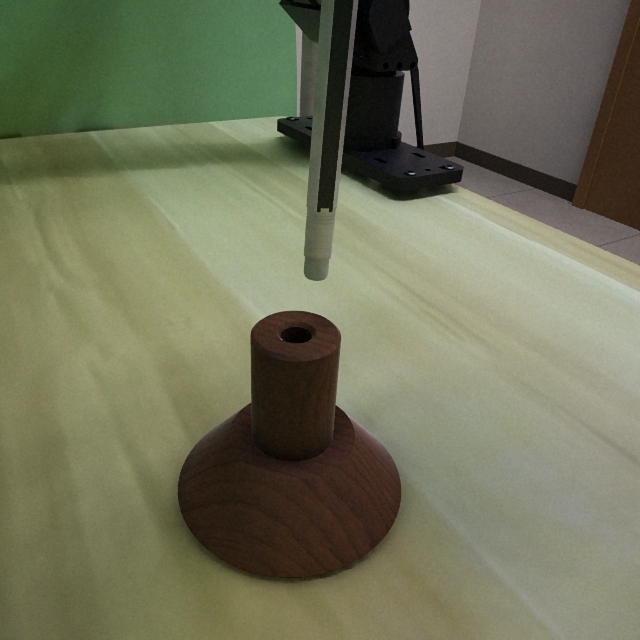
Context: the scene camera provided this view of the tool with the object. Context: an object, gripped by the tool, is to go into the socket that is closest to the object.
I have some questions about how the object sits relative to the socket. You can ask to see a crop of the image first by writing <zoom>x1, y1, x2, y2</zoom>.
<zoom>160, 140, 430, 410</zoom>
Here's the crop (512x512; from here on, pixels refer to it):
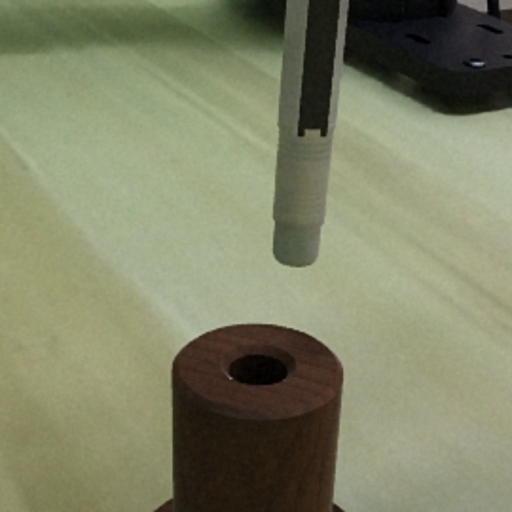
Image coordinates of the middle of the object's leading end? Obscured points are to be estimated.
[294, 259]
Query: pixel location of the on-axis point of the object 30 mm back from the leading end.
[313, 53]
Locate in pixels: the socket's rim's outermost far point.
[259, 346]
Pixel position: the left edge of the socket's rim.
[224, 362]
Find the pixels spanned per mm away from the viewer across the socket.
3.6
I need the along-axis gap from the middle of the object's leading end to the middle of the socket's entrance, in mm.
17 mm
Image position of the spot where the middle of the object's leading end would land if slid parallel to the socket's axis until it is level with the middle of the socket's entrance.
[289, 361]
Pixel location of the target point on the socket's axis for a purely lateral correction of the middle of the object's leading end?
[262, 261]
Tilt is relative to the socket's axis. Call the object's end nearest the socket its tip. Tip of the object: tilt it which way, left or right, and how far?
2° to the right
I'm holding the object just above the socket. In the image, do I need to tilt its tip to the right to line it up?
Yes
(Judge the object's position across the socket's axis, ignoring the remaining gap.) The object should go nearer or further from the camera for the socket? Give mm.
Nearer, 1 mm.
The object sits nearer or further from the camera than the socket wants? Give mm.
Further, 1 mm.
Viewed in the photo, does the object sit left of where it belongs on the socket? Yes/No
No
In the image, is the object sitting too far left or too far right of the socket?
Right
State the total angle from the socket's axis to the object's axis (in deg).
2°
